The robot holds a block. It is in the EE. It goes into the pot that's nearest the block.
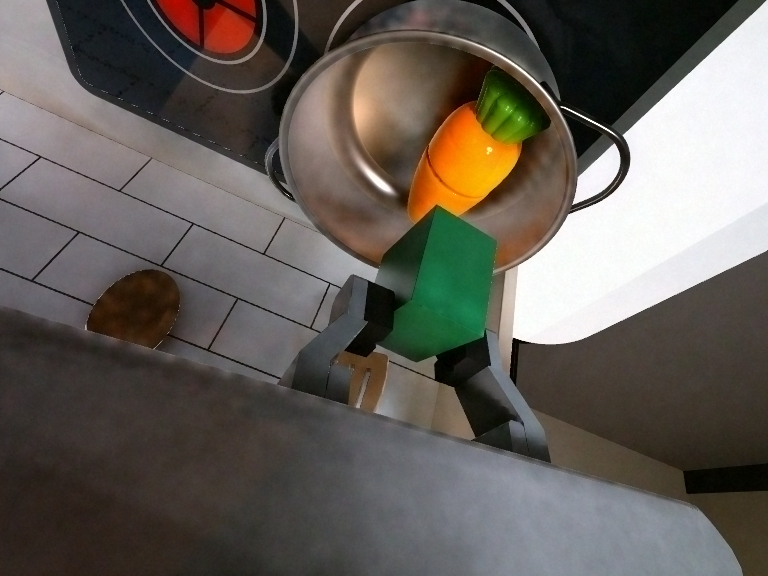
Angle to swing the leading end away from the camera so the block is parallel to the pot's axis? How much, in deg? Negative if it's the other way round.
4
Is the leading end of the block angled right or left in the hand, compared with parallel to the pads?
right
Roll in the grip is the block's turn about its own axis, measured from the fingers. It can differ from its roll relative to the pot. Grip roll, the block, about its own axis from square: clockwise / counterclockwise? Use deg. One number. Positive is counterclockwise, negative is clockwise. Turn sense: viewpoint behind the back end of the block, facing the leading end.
-1
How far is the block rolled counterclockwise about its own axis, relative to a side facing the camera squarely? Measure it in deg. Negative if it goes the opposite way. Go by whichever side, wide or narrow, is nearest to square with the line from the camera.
-26
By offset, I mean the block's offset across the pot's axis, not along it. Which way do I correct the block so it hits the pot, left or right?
left
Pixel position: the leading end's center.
[435, 248]
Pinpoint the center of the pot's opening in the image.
[416, 192]
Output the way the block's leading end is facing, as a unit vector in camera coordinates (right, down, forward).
[0.26, -0.83, 0.50]
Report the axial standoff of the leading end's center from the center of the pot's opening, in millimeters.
27.6 mm
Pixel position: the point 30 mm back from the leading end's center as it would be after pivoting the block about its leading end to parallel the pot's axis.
[419, 314]
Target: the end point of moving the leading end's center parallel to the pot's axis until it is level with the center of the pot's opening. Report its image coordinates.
[448, 199]
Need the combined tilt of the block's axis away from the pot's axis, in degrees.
4°
